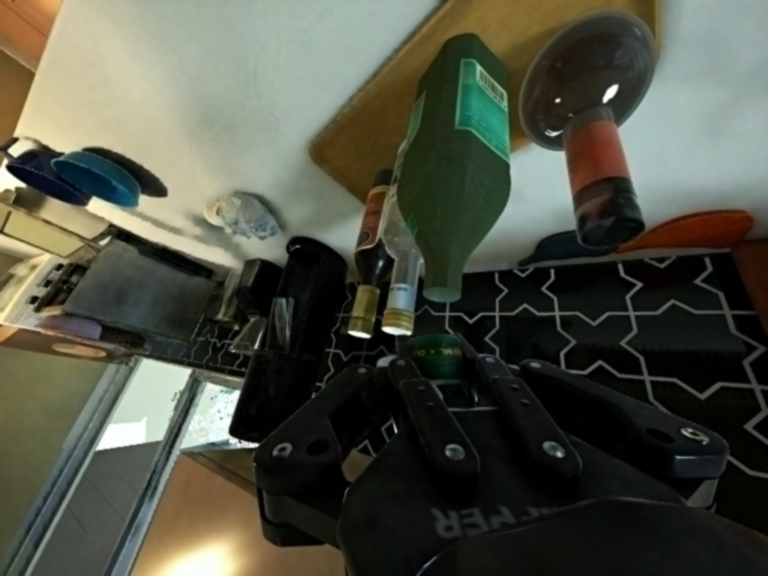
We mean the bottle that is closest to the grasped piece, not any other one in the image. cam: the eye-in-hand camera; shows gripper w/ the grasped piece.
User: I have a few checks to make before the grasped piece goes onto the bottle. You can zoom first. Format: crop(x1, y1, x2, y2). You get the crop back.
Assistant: crop(340, 220, 510, 390)
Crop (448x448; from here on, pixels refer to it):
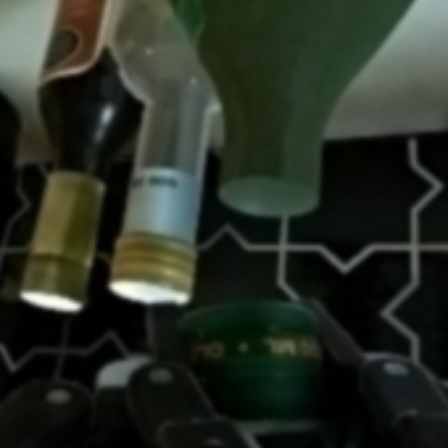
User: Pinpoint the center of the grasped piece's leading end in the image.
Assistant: x=244, y=318
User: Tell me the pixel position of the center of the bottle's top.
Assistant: x=267, y=198
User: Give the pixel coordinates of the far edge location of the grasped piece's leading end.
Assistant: x=243, y=333
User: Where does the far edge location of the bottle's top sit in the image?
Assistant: x=265, y=216
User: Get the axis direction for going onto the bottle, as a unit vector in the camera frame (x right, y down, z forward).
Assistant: [0.17, -0.91, 0.39]
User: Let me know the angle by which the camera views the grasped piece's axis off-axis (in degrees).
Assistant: 76.9
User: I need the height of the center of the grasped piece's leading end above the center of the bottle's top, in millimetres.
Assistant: 33.7
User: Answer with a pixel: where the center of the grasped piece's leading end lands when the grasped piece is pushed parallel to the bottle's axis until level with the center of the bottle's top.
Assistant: x=257, y=182
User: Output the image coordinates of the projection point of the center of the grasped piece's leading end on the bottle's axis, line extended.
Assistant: x=255, y=329
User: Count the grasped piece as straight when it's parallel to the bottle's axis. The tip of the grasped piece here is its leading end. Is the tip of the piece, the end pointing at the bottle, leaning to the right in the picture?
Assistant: No
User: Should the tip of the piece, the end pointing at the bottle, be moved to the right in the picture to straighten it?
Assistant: Yes
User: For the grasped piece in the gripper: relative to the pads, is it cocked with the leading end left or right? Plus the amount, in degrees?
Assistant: 0.2 deg right
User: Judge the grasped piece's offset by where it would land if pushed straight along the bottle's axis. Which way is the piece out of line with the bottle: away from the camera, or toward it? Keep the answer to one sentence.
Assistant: It is out of line toward the camera.
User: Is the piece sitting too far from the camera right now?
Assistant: No
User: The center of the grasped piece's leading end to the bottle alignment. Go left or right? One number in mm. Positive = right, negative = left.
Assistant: 2.9
